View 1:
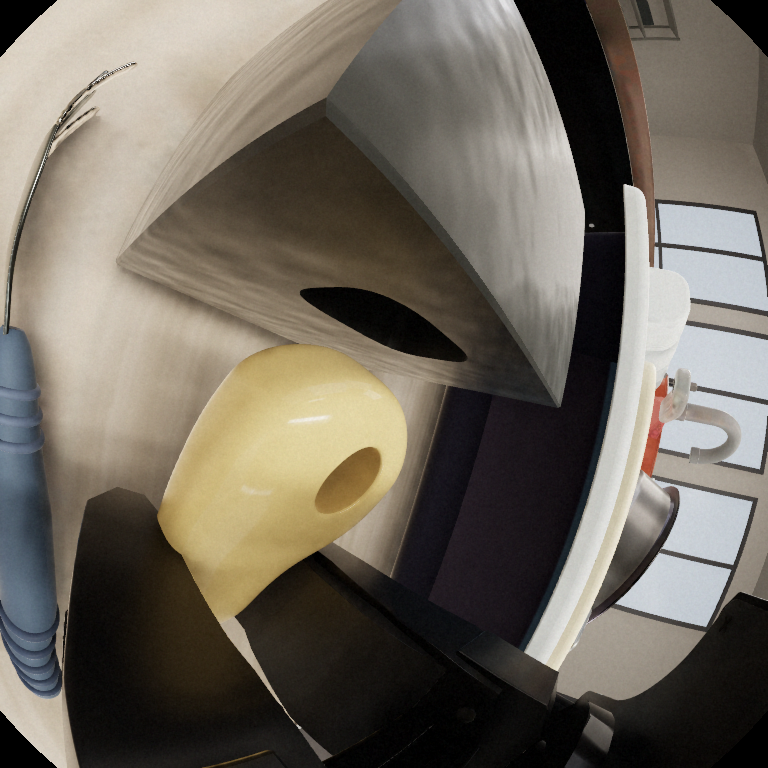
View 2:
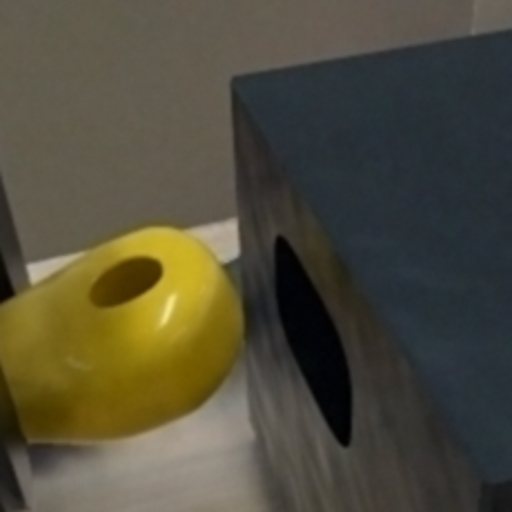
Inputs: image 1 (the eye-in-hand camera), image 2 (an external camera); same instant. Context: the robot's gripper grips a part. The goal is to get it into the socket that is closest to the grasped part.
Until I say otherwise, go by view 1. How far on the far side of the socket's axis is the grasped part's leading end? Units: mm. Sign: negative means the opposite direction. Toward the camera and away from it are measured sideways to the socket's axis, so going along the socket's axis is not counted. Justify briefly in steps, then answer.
View 1: leading end at (365, 368), socket at (391, 330)
View 2: leading end at (233, 289), socket at (309, 336)
Let g be the gap along the axis, d the offset away from view 1's camera, and s the offset to the right in view 1
s ≈ -1.8 mm
In view 1 it looks 5.3 mm out along the axis: 0.97 g + 0.24 d = 5.3
In view 2 it looks -7.7 mm across the axis (down is positive): 0.99 d - 0.14 s = -7.7
Solving: g = 7.5 mm, d = -8.0 mm
=> -8.0

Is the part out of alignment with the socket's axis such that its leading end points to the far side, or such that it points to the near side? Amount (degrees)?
6° to the near side

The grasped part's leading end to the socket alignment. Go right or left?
Right

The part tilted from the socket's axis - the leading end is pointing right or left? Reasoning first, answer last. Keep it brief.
Leading end at (365, 368)
30 mm back along its center line: (239, 543)
If it were straight, that would be at (302, 588)
The difference has a component of 75.9 px left
At about 7.35 px/mm, that's 75.9 / 7.35 = 10.3 mm
Its tail end leans asin(10.3 / 30) = 20° that way, so its leading end points right
=> Right
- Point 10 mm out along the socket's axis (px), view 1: (372, 395)
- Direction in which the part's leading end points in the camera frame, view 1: [0.60, -0.80, -0.01]
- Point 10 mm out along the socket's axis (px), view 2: (231, 354)
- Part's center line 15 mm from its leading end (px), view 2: (124, 333)
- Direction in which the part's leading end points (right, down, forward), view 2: [0.92, -0.37, -0.13]
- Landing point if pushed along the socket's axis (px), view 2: (290, 277)
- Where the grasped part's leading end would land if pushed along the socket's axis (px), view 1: (383, 311)
